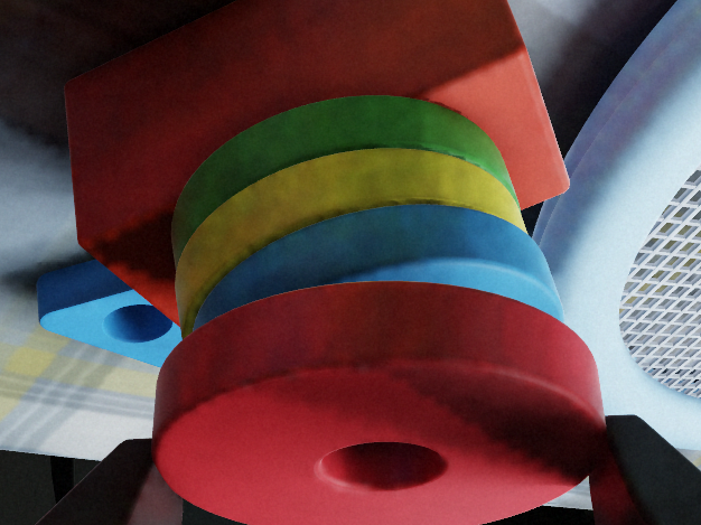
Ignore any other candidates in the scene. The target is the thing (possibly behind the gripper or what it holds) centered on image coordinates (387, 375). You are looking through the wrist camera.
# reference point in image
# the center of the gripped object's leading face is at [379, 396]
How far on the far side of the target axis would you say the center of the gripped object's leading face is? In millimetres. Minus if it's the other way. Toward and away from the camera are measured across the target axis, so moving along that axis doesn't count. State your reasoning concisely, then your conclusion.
Leading end at [379, 396], target at [387, 375]
Gap along the axis ≈ 9.5 mm
Pushed straight on, it lands at [360, 318]
Its miss has a component of 61.5 px nearer to the camera
Scale that way ≈ 4.44 px/mm
Offset = 61.5 / 4.44 = 13.9 mm
Answer: -13.9

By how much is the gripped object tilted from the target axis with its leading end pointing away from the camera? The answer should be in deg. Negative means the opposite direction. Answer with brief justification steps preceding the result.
Leading end at [379, 396]
10 mm back along its center line: [382, 488]
If it were straight, that would be at [400, 485]
The difference has a component of 0.2 px further from the camera
At about 3.85 px/mm, that's 0.2 / 3.85 = 0.1 mm
Its tail end leans asin(0.1 / 10) = 1° that way, so its leading end points nearer to the camera
Answer: -1

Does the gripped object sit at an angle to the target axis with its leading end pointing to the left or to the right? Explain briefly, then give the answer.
Leading end at [379, 396]
10 mm back along its center line: [382, 488]
If it were straight, that would be at [400, 485]
The difference has a component of 18.9 px to the left
At about 10.31 px/mm, that's 18.9 / 10.31 = 1.8 mm
Its tail end leans asin(1.8 / 10) = 10° that way, so its leading end points to the right
Answer: right
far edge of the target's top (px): [404, 448]
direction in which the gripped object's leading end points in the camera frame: [-0.04, -0.89, 0.45]
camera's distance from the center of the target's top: 11.6 cm
